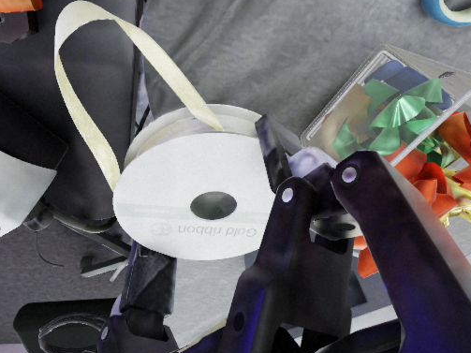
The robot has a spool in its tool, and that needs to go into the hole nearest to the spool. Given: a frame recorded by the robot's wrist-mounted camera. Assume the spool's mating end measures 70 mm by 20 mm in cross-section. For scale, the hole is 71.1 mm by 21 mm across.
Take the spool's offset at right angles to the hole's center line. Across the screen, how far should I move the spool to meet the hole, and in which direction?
1.5 mm to the right
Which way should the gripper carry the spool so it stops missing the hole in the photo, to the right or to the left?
It should carry it to the right.
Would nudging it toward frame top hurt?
Yes
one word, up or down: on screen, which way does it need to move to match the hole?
down
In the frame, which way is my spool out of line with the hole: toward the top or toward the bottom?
top
